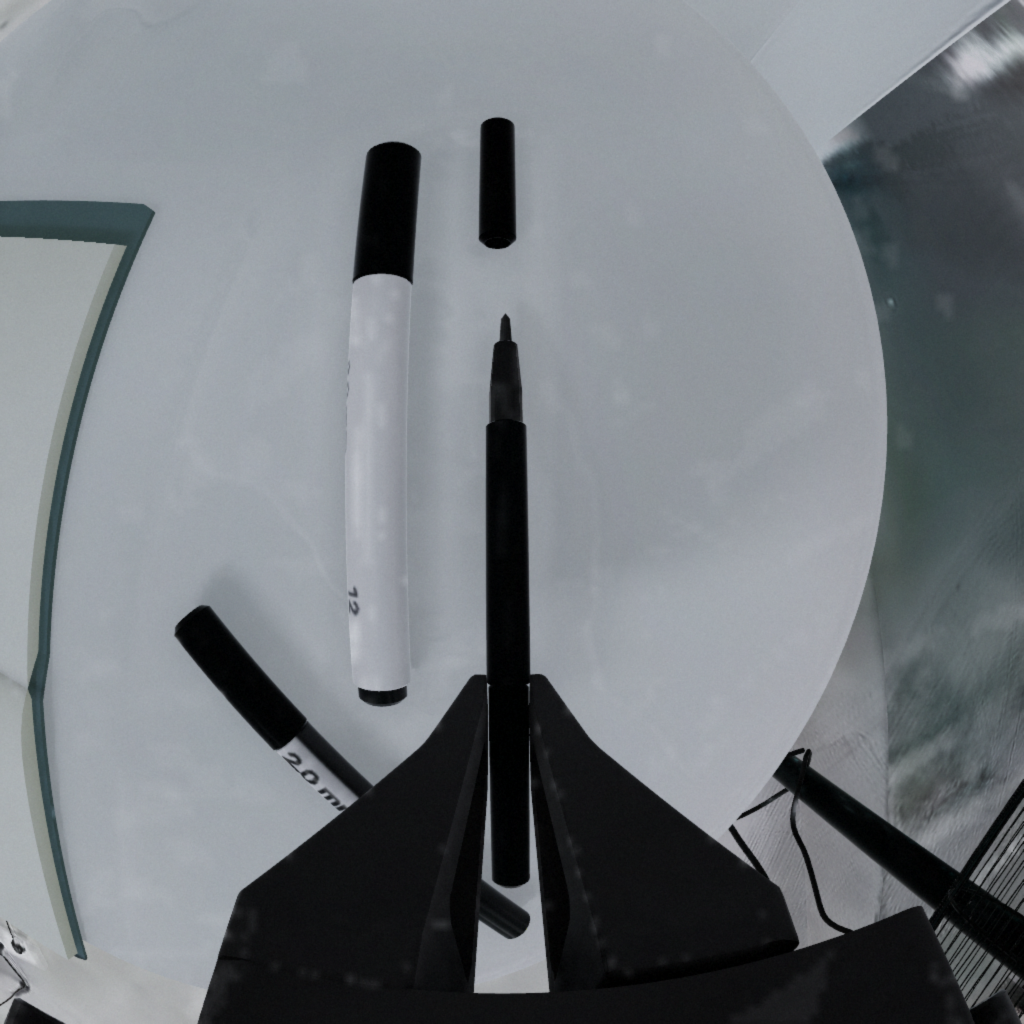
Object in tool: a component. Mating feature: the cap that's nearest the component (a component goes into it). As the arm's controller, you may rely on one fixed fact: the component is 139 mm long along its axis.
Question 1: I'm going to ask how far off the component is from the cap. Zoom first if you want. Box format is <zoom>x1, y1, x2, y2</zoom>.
<zoom>380, 220, 620, 460</zoom>
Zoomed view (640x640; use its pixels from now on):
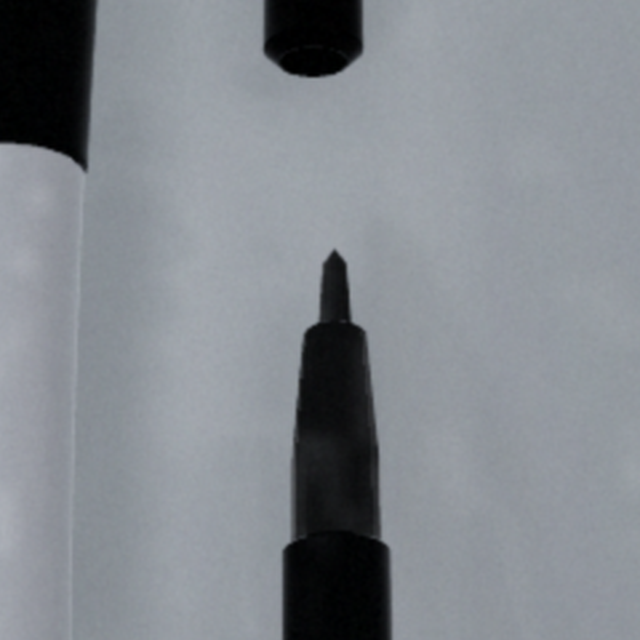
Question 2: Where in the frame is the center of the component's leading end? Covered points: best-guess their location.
(334, 248)
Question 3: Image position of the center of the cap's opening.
(313, 62)
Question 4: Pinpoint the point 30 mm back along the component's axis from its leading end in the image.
(336, 533)
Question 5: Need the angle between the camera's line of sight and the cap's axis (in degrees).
63°
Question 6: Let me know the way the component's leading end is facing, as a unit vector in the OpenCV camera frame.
[-0.01, -0.98, 0.20]
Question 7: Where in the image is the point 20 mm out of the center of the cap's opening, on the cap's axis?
(313, 242)
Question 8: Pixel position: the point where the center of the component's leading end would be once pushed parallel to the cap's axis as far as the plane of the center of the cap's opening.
(333, 59)
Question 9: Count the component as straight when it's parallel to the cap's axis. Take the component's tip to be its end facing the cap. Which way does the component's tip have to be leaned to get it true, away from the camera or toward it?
Toward
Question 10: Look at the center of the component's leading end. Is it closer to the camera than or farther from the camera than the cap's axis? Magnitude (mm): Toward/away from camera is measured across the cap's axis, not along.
Closer, 1 mm
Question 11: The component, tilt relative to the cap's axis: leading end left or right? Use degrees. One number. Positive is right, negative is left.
0
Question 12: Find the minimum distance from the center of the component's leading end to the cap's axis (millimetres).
2 mm
